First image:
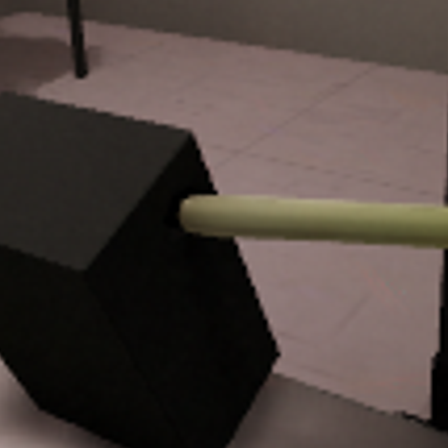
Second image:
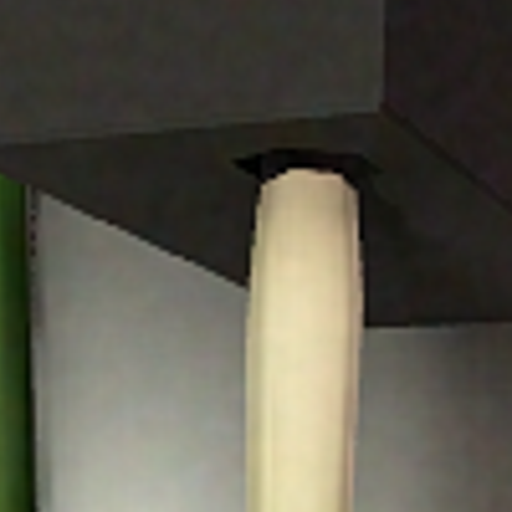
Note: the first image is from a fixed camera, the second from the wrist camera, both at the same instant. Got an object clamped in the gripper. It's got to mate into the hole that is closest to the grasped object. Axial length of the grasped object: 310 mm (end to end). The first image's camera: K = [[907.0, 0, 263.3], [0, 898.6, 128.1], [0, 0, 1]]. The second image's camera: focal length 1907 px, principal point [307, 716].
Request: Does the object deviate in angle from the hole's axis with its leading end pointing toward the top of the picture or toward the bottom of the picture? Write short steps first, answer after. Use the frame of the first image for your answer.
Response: Leading end at [183, 213]
30 mm back along its center line: [352, 222]
If it were straight, that would be at [354, 259]
The difference has a component of 34.7 px toward the top of the picture
At about 7.08 px/mm, that's 34.7 / 7.08 = 4.9 mm
Its back end leans asin(4.9 / 30) = 9° that way, so its leading end points toward the bottom of the picture
Answer: Down
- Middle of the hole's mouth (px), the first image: [182, 213]
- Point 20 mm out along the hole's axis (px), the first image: [292, 243]
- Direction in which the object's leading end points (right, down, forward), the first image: [-0.84, 0.01, 0.55]
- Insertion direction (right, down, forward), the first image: [-0.85, -0.17, 0.50]
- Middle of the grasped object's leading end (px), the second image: [309, 171]
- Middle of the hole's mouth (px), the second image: [308, 167]
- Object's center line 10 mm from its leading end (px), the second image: [304, 322]
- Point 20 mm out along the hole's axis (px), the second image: [297, 485]
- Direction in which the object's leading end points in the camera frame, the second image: [0.03, -0.99, 0.17]
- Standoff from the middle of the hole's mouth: 0.2 mm
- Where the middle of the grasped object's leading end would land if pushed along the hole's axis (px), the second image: [309, 167]
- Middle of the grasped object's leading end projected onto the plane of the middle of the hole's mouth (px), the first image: [182, 213]
